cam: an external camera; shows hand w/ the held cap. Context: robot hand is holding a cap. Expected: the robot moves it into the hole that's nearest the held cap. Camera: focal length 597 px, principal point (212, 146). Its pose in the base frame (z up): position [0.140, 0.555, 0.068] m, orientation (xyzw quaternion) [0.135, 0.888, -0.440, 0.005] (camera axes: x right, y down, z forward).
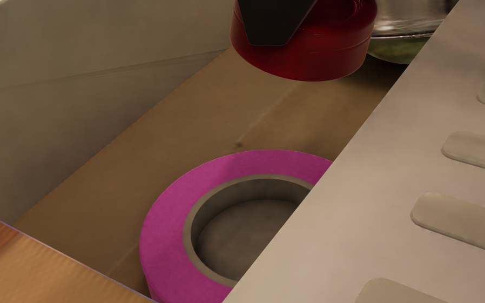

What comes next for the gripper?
Tilt the cap's tail end 12.6° to the left and 3.8° away from the viewer, pivoting on its bottom. Shift the cap 16 mm to the left and 39 mm toward the viewer. Then guide it straight in.
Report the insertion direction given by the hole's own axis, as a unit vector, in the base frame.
[0.00, 0.00, -1.00]
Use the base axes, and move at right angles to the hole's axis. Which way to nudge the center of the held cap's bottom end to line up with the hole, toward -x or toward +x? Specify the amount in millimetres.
26 mm +x
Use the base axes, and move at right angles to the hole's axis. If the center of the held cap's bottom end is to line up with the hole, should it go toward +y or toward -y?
+y
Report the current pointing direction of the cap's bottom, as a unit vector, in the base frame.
[0.19, -0.12, -0.97]
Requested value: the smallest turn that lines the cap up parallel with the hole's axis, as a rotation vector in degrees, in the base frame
[7, 11, 0]
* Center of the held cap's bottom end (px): (297, 41)
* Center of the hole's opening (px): (261, 226)
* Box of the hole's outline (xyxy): [190, 178, 333, 283]
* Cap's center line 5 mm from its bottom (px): (300, 28)
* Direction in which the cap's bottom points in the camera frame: [-0.09, 0.73, 0.67]
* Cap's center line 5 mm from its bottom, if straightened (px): (296, 27)
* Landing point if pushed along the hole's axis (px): (301, 146)
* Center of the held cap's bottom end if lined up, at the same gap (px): (249, 115)
